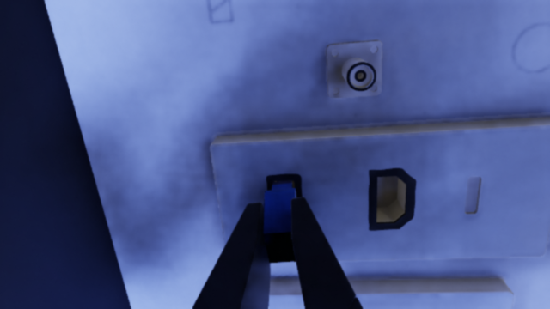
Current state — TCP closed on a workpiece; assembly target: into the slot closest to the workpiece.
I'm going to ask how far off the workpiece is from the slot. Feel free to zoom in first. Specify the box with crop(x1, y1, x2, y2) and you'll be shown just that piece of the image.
crop(230, 130, 360, 260)
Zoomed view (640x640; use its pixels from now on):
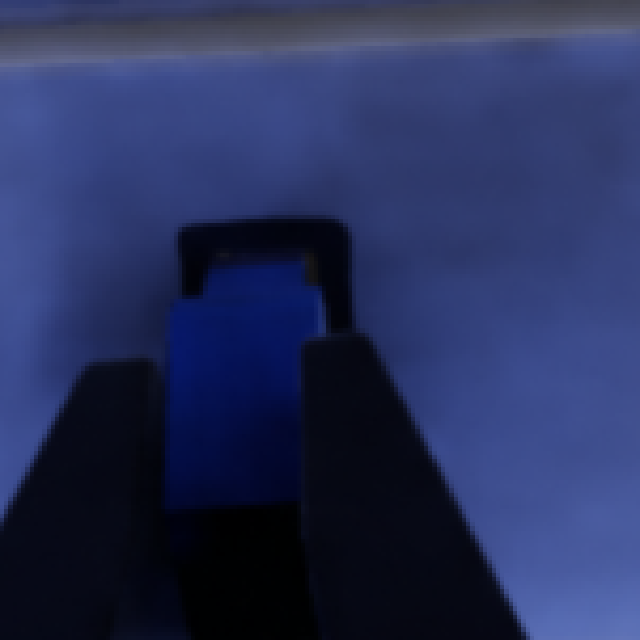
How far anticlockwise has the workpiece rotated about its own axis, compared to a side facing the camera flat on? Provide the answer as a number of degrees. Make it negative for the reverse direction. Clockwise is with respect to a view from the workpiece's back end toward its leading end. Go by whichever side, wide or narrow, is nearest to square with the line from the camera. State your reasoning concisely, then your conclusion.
Across its leading end, its midline runs from [228, 374] to [320, 366]
Square to the camera, that would run from [227, 365] to [320, 375]
So it's rolled about 12° anticlockwise
Answer: +12
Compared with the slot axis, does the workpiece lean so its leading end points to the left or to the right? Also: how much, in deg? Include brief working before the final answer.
Leading end at [274, 370]
20 mm back along its center line: [259, 524]
If it were straight, that would be at [259, 529]
The difference has a component of 0.3 px to the left
At about 16.64 px/mm, that's 0.3 / 16.64 = 0.0 mm
Its back end leans asin(0.0 / 20) = 0° that way
Answer: 0 degrees
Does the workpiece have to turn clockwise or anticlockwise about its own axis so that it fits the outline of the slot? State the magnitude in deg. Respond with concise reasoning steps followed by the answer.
Across its leading end, its midline runs from [228, 374] to [320, 366]
Matched to the slot, that would run from [227, 372] to [320, 368]
So it's rolled about 3° anticlockwise
Answer: 3 degrees clockwise
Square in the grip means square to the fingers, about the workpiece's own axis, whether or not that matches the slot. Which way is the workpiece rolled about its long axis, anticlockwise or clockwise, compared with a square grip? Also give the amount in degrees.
1 degree clockwise
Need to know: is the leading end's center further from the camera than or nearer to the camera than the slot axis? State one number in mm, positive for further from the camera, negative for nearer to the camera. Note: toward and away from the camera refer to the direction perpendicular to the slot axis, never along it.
-1.9
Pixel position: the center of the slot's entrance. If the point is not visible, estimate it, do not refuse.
[273, 372]
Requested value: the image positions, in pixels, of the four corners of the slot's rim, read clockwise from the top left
[210, 254], [316, 249], [332, 485], [232, 488]
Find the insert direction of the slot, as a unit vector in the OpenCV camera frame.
[0.07, -0.35, 0.93]
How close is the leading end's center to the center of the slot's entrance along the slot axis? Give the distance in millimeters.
3.2 mm
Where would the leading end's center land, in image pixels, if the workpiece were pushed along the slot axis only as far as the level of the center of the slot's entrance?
[276, 349]
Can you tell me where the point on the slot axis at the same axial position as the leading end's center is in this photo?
[271, 393]
